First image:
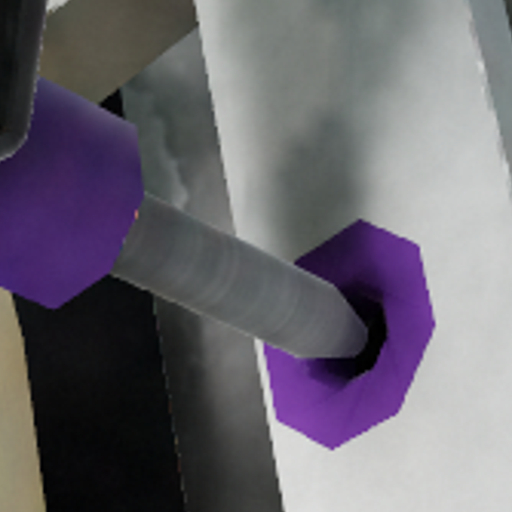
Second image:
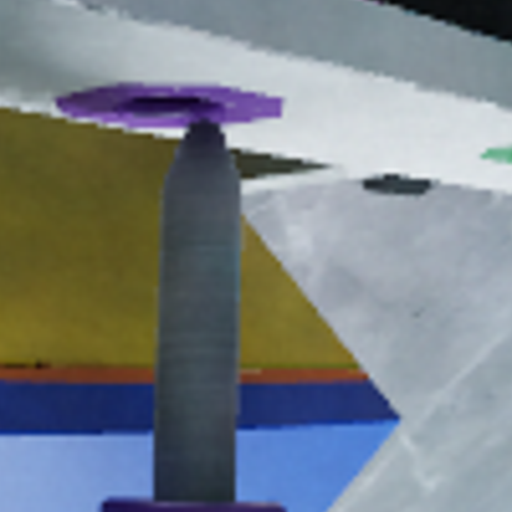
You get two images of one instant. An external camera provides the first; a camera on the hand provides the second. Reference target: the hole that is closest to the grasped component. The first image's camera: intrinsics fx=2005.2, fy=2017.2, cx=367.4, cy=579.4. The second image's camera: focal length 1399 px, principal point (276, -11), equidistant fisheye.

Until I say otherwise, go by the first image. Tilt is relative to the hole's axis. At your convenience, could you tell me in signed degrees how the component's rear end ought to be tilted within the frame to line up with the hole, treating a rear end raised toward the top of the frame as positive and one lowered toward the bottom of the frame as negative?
-3°

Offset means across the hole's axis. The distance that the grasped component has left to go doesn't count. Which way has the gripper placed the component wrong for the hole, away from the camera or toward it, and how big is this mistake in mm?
Toward the camera, 3 mm.
